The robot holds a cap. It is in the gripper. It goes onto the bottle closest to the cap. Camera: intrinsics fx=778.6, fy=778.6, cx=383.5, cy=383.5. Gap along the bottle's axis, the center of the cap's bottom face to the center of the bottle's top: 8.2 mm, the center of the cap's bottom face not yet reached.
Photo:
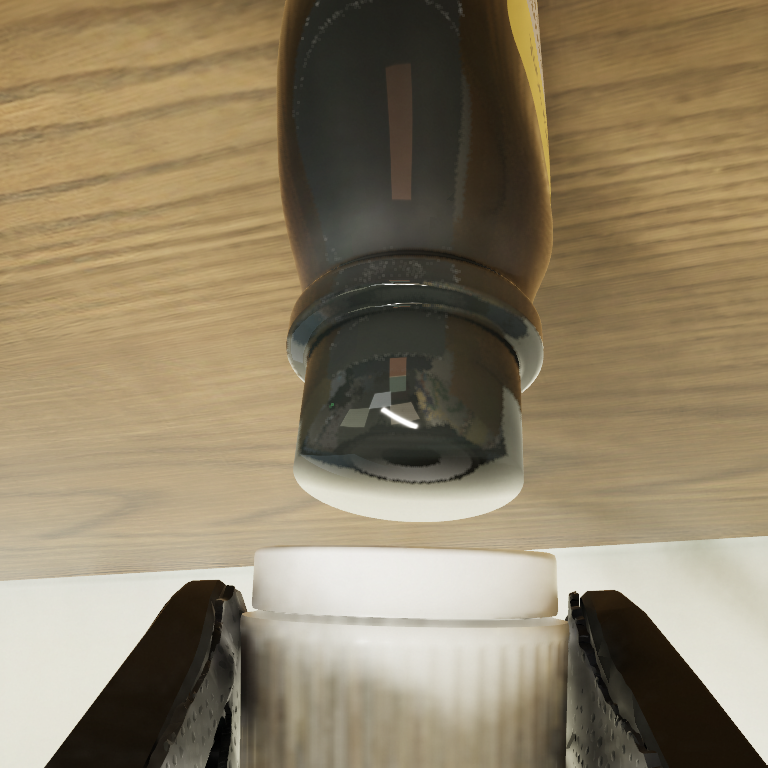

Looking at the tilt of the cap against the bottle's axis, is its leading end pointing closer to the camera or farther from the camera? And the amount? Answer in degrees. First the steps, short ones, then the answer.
If it were straight, the cap would be seen about 71° from end-on
It's seen about 88° from end-on
Its back end leans 88 - 71 = 17° farther from the camera, so its leading end points closer to the camera
Answer: 17° closer
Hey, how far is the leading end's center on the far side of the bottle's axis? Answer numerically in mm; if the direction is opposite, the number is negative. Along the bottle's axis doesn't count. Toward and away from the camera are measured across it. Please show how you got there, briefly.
Leading end at [404, 550], bottle at [407, 480]
Gap along the axis ≈ 8.2 mm
Pushed straight on, it lands at [408, 473]
Its miss has a component of 7.2 px closer to the camera
Scale that way ≈ 3.94 px/mm
Offset = 7.2 / 3.94 = 1.8 mm
Answer: -1.8
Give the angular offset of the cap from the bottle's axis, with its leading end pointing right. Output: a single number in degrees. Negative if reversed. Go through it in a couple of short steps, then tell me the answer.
Leading end at [404, 550]
10 mm back along its center line: [403, 658]
If it were straight, that would be at [399, 656]
The difference has a component of 3.7 px right
At about 10.79 px/mm, that's 3.7 / 10.79 = 0.3 mm
Its back end leans asin(0.3 / 10) = 2° that way, so its leading end points left
Answer: -2
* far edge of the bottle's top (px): [405, 522]
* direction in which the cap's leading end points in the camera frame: [0.02, -0.97, 0.24]
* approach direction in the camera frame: [0.06, -0.86, 0.51]
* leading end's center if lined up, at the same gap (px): [403, 556]
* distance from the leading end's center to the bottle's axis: 1.8 mm
